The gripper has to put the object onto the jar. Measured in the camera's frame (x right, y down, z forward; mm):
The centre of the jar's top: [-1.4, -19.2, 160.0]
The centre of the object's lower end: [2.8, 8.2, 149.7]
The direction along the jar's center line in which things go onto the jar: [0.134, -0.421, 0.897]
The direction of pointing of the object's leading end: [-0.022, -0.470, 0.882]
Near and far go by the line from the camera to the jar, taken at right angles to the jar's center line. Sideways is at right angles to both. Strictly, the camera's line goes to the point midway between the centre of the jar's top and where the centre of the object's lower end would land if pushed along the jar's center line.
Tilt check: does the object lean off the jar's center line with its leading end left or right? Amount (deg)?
Left, 9.4°
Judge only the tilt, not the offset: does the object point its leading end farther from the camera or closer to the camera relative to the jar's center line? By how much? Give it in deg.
Closer, 0.2°
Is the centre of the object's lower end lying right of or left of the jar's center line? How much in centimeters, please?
Right, 1.26 cm
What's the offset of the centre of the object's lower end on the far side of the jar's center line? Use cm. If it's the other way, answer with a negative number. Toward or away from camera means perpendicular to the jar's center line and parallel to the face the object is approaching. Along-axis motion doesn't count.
1.76
